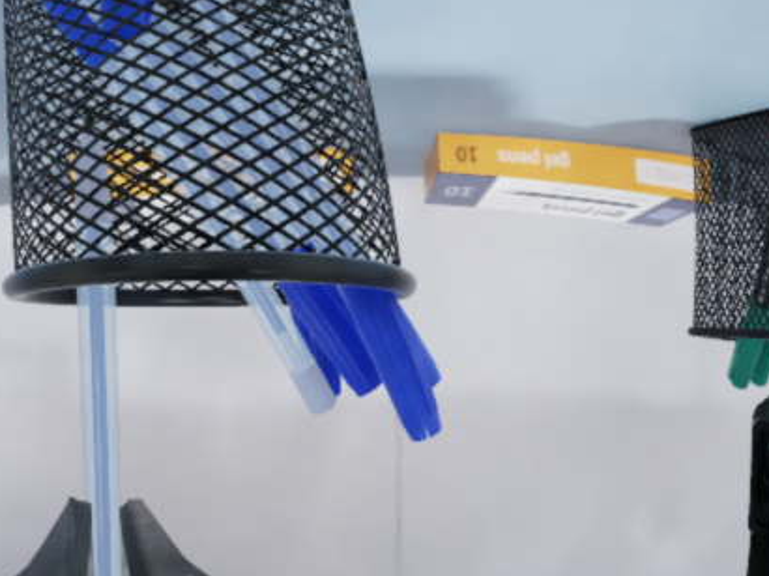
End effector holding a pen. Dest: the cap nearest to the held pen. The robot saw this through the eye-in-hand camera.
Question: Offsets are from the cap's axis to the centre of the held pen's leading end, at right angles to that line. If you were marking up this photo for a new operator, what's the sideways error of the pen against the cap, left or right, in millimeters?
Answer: Left, 7.6 mm

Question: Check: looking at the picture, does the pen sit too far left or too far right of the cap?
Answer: Too far left

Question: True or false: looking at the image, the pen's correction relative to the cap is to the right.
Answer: True

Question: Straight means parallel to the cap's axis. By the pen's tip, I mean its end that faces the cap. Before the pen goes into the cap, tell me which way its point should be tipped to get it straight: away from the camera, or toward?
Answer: Away

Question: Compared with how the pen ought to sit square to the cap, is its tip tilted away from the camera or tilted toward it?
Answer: Toward it
